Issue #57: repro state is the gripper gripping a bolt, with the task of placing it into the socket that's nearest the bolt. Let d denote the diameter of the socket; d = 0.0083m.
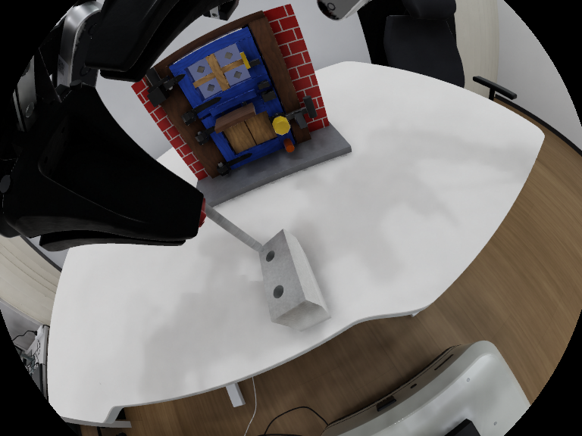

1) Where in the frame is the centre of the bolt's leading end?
[262, 250]
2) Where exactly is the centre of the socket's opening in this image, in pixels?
[270, 256]
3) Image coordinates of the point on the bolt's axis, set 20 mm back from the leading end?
[239, 234]
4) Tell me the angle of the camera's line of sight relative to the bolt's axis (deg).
61°
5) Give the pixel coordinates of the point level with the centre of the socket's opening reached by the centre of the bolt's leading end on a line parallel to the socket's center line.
[269, 254]
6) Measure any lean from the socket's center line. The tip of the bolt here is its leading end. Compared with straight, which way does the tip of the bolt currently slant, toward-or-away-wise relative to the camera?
Toward the camera
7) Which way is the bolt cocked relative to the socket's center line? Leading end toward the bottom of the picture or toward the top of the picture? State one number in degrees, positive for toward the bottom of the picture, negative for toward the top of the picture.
3
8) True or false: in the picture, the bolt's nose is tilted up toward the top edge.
False
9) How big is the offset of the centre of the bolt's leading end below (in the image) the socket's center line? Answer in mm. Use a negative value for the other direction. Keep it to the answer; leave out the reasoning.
-1
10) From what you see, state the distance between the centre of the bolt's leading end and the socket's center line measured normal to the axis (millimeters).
2 mm
